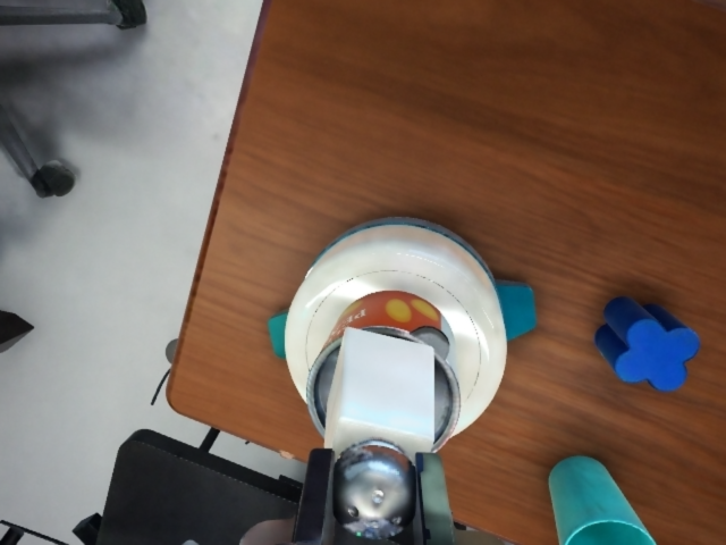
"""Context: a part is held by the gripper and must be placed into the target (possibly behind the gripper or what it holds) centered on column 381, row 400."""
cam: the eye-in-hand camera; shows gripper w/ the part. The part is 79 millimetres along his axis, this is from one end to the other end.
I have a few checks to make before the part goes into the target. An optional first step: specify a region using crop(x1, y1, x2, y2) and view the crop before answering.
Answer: crop(150, 145, 550, 545)
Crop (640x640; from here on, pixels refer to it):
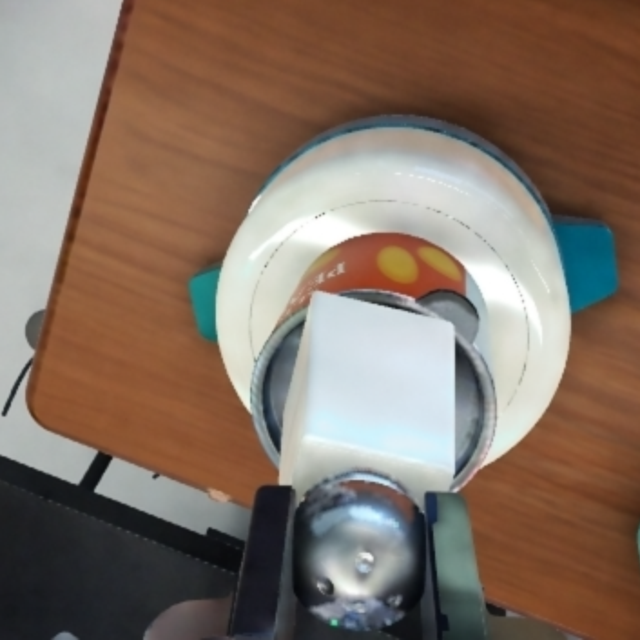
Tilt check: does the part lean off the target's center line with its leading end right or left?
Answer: Left
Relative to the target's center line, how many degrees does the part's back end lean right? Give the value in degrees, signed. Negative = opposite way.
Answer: 5
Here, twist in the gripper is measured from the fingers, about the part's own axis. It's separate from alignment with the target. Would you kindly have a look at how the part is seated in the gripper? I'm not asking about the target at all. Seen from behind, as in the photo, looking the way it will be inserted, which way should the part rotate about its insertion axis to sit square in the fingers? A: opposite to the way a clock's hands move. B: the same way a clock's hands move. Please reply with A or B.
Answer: A
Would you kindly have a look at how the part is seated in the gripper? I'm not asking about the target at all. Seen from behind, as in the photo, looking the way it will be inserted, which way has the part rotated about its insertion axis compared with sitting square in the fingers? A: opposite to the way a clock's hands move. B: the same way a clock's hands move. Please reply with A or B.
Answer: B
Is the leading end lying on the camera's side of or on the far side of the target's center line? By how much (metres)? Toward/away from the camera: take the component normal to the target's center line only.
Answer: 0.0145 m to the camera's side
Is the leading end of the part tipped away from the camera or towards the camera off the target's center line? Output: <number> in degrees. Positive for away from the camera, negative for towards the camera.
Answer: 0
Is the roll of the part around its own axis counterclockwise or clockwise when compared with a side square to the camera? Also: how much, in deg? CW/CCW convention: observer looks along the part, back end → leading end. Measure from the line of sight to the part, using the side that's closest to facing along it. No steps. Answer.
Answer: 11° clockwise
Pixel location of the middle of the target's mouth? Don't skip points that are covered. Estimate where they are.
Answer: (370, 408)
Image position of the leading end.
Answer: (367, 367)
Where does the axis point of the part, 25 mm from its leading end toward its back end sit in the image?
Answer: (365, 420)
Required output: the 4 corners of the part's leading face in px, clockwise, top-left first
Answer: (313, 287), (455, 320), (419, 444), (283, 413)
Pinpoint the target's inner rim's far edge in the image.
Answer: (348, 502)
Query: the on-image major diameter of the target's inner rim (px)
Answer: 223
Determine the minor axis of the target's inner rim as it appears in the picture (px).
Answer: 198
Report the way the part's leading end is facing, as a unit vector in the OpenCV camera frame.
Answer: [0.05, -0.27, 0.96]
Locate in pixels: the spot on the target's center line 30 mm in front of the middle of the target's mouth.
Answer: (356, 472)
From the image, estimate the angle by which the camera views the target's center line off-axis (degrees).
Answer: 29
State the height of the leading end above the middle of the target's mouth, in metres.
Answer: 0.0071
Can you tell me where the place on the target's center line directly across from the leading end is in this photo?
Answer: (367, 422)
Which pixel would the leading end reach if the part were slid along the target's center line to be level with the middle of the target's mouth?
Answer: (370, 355)
